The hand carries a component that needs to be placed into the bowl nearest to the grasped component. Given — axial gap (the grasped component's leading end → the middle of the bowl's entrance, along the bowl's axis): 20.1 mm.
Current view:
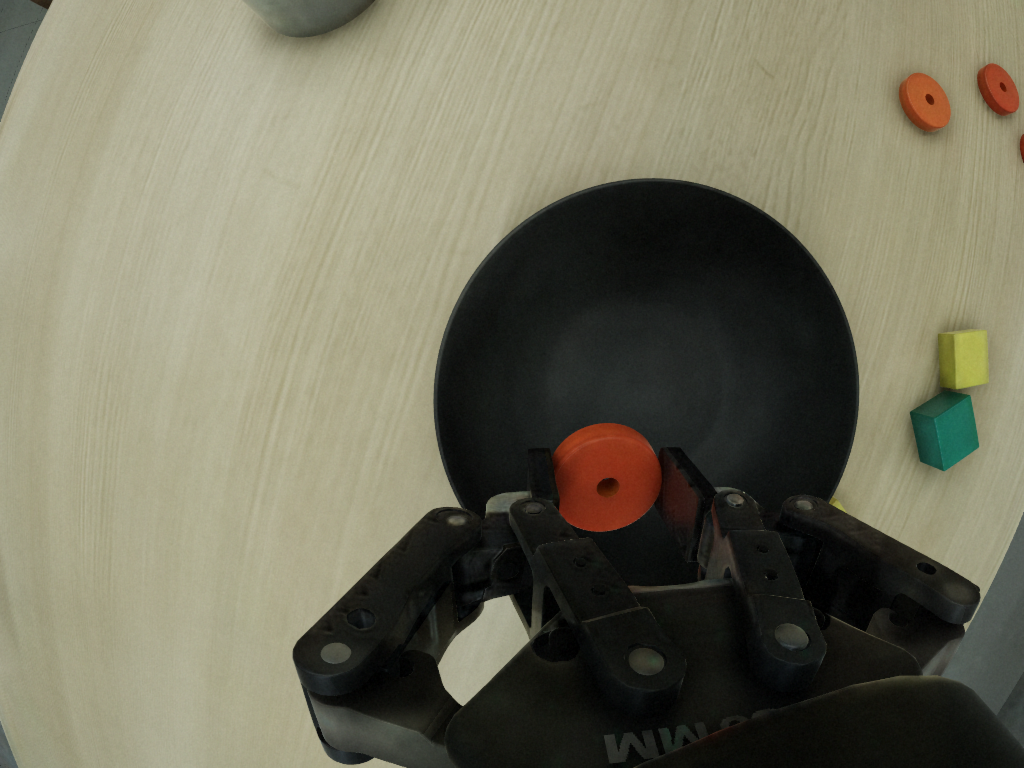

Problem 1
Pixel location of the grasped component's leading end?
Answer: (601, 470)

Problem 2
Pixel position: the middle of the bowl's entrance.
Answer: (662, 407)

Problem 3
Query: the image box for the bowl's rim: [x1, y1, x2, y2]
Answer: [437, 182, 855, 609]

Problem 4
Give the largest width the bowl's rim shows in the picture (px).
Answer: 429 px

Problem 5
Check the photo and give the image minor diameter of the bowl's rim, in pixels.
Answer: 414 px

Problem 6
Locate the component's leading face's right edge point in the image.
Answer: (654, 467)

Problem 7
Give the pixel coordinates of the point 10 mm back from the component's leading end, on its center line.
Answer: (607, 487)

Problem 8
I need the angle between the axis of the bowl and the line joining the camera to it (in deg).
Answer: 14 deg

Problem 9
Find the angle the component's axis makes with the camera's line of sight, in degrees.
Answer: 33 deg

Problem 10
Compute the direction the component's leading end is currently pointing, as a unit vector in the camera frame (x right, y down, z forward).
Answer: [-0.02, -0.38, 0.93]

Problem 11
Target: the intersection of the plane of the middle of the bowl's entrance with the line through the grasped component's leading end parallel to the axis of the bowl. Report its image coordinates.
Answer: (597, 456)

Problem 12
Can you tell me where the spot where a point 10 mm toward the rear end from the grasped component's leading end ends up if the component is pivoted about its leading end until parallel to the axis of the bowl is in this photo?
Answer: (604, 479)

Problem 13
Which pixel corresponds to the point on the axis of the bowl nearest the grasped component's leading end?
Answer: (673, 416)

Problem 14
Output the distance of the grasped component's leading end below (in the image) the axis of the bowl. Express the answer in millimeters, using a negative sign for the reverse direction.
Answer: +18

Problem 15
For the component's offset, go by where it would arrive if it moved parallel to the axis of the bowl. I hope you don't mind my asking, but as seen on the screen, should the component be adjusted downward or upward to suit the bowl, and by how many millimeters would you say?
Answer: Upward, 18 mm

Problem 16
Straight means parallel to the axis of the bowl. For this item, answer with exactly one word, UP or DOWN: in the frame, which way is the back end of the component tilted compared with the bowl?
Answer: DOWN

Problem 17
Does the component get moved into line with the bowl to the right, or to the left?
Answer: right

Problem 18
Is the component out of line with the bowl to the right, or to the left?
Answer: left

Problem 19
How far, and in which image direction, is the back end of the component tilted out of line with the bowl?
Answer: 6° to the right

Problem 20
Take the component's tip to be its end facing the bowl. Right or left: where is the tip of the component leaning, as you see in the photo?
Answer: left
